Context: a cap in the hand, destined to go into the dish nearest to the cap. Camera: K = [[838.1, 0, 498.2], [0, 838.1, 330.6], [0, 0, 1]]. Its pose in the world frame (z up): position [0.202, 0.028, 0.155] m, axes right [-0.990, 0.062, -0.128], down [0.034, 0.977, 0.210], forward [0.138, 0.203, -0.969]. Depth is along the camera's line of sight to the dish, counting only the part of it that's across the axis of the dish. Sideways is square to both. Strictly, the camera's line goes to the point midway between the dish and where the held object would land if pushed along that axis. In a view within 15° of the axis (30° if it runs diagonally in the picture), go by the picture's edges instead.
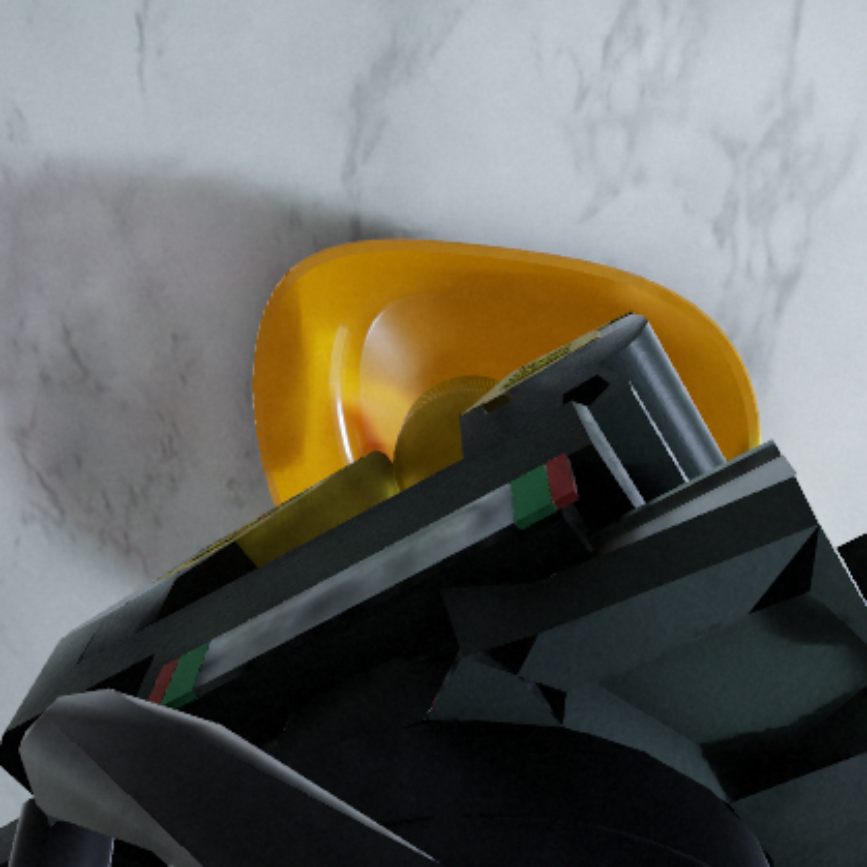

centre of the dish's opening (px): (483, 467)
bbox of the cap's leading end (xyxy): [400, 375, 546, 513]
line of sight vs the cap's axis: 21 degrees
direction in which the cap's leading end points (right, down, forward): [0.04, -0.23, 0.97]
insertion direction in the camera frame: [0.13, -0.21, 0.97]
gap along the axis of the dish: 5.7 mm
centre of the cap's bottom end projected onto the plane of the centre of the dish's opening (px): (477, 436)
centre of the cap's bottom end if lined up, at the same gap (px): (479, 477)
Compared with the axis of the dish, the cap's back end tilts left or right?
right
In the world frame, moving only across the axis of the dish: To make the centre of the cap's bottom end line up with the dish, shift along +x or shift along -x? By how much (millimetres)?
-x, 0.8 mm
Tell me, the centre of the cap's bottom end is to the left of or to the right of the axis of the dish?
left
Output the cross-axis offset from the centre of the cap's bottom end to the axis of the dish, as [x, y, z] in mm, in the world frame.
[-0.8, 6.9, 0.0]
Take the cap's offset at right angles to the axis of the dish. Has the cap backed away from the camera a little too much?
No
